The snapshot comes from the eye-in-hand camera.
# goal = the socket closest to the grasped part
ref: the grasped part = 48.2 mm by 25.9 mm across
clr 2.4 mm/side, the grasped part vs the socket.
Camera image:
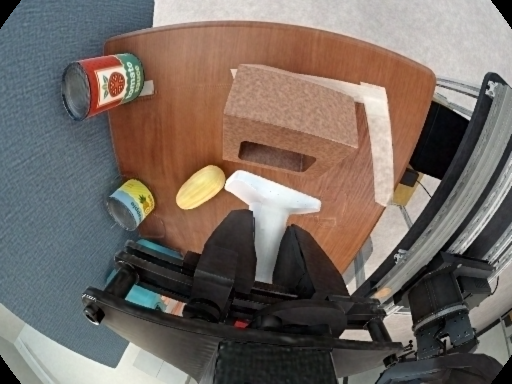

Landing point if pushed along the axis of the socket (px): [281, 137]
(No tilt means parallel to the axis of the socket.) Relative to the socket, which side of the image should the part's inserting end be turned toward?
Left
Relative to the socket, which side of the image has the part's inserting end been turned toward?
Right
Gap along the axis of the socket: 32.8 mm
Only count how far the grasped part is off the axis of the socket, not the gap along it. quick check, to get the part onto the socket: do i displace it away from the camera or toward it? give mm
away from the camera, 28.7 mm
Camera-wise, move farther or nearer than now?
Farther
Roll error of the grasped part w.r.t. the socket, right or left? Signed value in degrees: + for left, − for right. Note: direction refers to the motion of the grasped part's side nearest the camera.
-13
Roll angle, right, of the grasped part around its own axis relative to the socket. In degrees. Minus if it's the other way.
13
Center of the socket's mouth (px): [275, 158]
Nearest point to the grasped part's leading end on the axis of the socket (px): [269, 202]
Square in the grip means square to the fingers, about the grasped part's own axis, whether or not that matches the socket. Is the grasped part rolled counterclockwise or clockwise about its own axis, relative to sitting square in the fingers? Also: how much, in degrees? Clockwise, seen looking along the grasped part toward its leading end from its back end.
Clockwise, 12°
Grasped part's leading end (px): [274, 190]
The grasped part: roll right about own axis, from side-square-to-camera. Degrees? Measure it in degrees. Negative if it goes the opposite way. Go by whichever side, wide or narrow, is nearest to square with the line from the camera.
22
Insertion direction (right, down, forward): [0.16, -0.95, 0.27]
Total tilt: 5°
